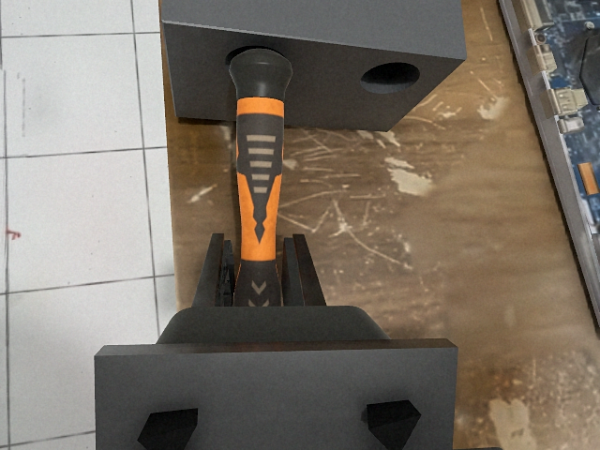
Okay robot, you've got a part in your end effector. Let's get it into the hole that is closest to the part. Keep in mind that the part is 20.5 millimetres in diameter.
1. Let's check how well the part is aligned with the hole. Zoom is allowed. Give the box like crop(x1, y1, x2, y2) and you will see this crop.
crop(60, 0, 430, 370)
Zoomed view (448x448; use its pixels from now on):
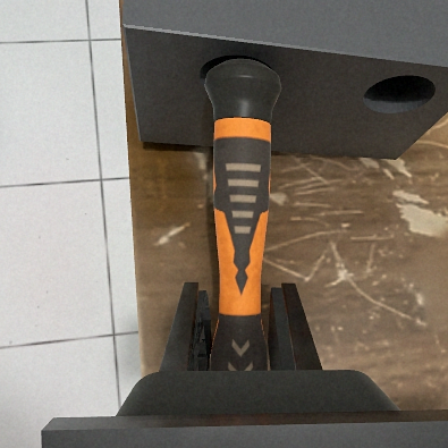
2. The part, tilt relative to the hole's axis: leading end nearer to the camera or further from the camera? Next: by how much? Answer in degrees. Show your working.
If it were straight, the part would be seen about 56° from end-on
It's seen about 71° from end-on
Its back end leans 71 - 56 = 15° further from the camera, so its leading end points nearer to the camera
Answer: 15° nearer
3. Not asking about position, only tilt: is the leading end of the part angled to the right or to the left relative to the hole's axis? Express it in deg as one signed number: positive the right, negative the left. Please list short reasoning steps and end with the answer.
Leading end at (243, 62)
50 mm back along its center line: (240, 249)
If it were straight, that would be at (245, 244)
The difference has a component of 5.1 px to the left
At about 3.83 px/mm, that's 5.1 / 3.83 = 1.3 mm
Its back end leans asin(1.3 / 50) = 1° that way, so its leading end points to the right
Answer: 1
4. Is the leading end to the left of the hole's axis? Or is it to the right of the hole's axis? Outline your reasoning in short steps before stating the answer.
Leading end at (243, 62), hole at (237, 78)
Gap along the axis ≈ 0.8 mm
Pushed straight in, it lands at (243, 59)
Its miss has a component of 6.2 px to the right
Scale that way ≈ 3.63 px/mm
Offset = 6.2 / 3.63 = 1.7 mm
Answer: right
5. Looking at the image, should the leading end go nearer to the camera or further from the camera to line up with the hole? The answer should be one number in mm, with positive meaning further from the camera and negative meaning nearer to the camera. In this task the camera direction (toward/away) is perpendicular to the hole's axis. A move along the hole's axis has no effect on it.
9.1
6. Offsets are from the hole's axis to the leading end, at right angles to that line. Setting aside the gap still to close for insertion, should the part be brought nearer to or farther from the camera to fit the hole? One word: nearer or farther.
farther
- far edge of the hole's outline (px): (238, 98)
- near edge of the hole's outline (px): (237, 55)
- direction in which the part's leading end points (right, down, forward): [0.02, -1.00, -0.07]
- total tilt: 15°
